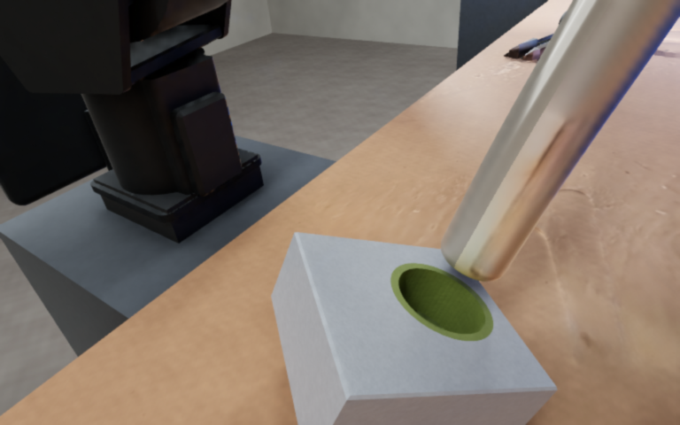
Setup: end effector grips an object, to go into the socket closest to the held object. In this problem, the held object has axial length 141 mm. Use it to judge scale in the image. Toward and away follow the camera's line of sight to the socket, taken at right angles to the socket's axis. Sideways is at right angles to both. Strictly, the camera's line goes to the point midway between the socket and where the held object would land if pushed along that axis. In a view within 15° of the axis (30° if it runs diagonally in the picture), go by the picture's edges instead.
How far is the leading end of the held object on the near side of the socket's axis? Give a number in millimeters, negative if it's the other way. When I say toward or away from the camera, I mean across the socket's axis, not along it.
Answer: -13.5

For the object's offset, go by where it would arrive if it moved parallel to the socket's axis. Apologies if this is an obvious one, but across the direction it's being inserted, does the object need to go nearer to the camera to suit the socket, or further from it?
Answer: nearer

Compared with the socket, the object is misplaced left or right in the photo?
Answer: Right

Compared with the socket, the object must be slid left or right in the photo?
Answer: Left

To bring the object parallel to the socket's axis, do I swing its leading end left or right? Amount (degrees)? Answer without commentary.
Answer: 0°

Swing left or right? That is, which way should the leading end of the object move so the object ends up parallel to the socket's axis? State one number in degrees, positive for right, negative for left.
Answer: 0

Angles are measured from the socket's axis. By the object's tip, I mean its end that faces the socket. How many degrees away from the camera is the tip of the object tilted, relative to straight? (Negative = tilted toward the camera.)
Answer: 3°

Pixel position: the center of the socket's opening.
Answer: (441, 298)

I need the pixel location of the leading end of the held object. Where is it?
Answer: (469, 261)

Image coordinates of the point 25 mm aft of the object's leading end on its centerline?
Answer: (515, 186)

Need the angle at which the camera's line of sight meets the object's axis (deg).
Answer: 60

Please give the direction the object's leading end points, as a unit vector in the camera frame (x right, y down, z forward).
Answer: [-0.30, 0.80, 0.53]

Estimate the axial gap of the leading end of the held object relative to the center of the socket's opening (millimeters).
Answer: 6.6

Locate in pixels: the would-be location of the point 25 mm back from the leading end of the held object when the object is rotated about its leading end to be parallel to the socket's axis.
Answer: (516, 185)

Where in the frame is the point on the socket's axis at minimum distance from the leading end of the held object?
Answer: (453, 280)
